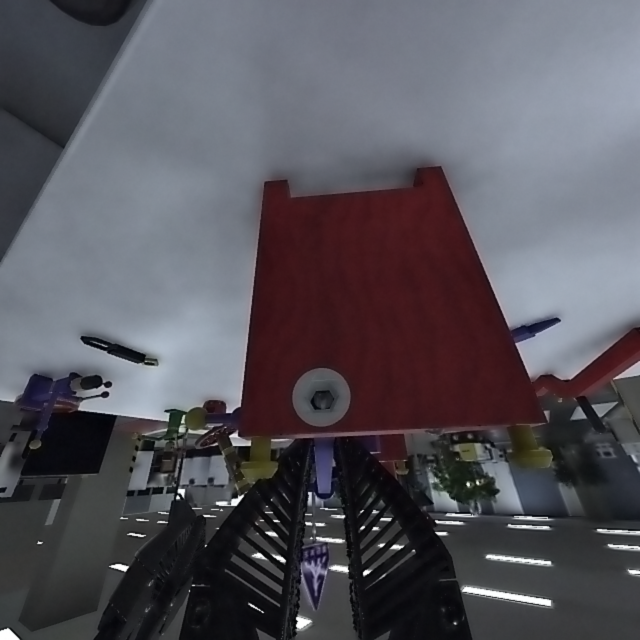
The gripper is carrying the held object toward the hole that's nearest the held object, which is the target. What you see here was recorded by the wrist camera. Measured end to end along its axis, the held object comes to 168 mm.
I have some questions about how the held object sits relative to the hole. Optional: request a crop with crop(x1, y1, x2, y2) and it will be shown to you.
crop(270, 330, 370, 430)
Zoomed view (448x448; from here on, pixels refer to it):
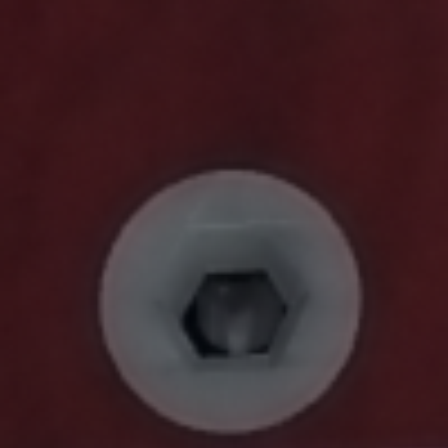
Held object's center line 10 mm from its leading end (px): [239, 324]
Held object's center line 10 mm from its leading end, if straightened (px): [247, 297]
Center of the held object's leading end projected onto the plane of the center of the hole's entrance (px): [238, 252]
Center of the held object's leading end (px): [239, 258]
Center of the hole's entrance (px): [237, 325]

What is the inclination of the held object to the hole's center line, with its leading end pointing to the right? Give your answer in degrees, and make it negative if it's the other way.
6

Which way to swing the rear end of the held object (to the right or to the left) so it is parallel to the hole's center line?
Right
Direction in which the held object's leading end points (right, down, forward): [-0.01, -0.66, -0.75]
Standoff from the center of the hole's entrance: 1 mm

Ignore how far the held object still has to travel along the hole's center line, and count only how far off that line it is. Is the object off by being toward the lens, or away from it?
Away from the lens, 5 mm.

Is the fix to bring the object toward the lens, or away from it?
Toward the lens, 5 mm.

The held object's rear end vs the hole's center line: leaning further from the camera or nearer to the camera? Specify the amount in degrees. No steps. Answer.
Nearer, 10°

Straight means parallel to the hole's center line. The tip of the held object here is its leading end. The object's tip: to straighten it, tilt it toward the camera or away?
Toward, by 10°.
